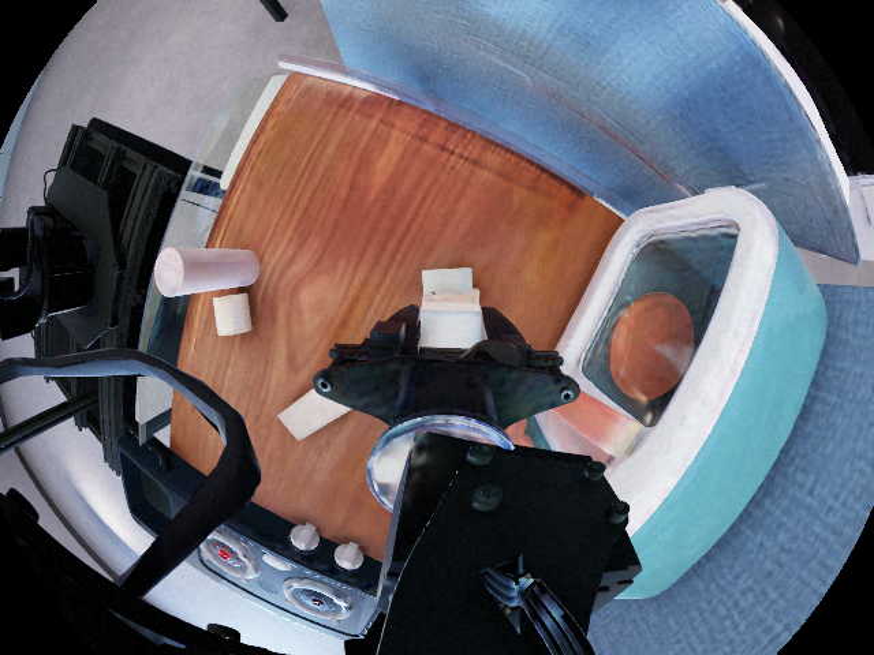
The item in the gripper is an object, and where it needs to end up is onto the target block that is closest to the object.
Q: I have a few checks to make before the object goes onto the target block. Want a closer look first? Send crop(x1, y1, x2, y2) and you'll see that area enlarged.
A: crop(370, 260, 510, 400)
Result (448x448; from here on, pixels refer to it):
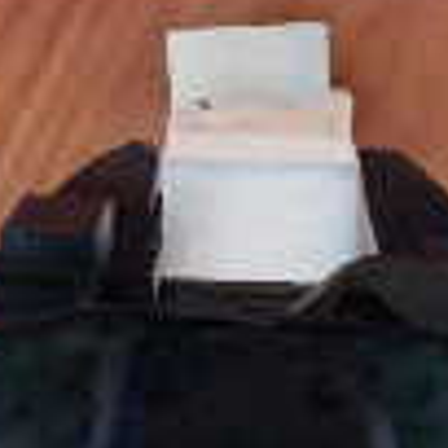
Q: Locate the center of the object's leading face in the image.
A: (257, 218)
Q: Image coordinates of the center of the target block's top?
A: (256, 192)
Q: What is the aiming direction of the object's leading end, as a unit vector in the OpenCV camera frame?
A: [0.04, -0.33, 0.94]
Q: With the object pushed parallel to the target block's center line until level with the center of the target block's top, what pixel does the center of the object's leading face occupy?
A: (257, 207)
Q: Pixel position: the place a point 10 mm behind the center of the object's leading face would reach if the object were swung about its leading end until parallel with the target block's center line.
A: (257, 230)
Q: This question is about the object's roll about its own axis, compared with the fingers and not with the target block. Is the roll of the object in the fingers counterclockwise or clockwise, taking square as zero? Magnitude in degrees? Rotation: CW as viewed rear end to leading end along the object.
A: 0°
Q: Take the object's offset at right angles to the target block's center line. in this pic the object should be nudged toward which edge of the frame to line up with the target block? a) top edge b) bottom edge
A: a
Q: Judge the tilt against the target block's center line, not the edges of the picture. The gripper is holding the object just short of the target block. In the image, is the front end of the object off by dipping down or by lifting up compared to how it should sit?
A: up
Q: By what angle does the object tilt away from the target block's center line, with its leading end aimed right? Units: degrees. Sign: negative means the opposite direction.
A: 0
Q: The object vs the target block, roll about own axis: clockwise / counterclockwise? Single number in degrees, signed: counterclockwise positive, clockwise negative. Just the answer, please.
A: -6
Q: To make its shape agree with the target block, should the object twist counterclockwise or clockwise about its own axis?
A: counterclockwise
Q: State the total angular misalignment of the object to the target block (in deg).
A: 9
